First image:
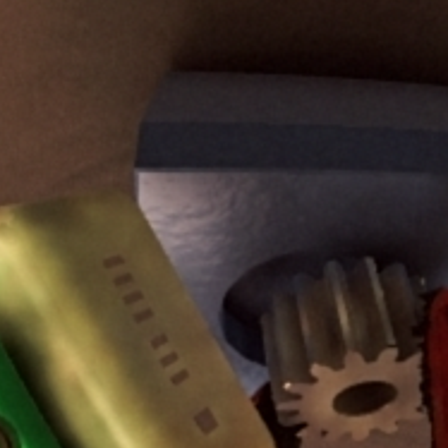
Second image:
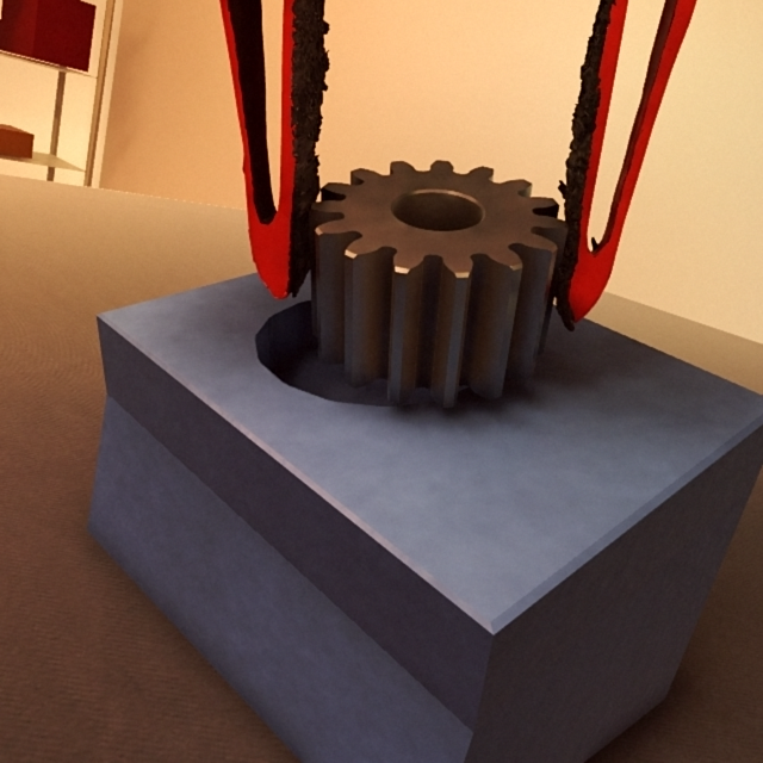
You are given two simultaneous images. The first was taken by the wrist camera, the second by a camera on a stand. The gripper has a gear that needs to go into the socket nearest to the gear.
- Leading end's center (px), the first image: (345, 312)
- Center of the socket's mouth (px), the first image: (305, 315)
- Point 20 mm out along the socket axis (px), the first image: (314, 376)
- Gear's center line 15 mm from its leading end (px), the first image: (356, 362)
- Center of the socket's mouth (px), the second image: (372, 343)
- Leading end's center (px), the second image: (427, 335)
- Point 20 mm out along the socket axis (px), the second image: (379, 243)
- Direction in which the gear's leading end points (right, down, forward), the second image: [-0.03, 0.79, 0.62]
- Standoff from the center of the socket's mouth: 3.9 mm
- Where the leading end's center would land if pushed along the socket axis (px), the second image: (425, 353)
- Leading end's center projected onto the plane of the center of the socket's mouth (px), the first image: (343, 301)
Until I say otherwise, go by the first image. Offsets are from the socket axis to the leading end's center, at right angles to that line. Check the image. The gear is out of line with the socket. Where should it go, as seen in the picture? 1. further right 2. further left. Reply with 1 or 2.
2
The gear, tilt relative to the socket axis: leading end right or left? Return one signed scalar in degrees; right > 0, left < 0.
-3
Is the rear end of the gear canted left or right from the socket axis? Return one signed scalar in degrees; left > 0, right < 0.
-3
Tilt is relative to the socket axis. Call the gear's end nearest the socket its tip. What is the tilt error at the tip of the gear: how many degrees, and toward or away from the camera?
7° toward the camera
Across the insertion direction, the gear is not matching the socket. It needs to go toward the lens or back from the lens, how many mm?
Back from the lens, 3.2 mm.
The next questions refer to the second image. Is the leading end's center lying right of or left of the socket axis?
Right
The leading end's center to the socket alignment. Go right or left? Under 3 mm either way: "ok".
Left
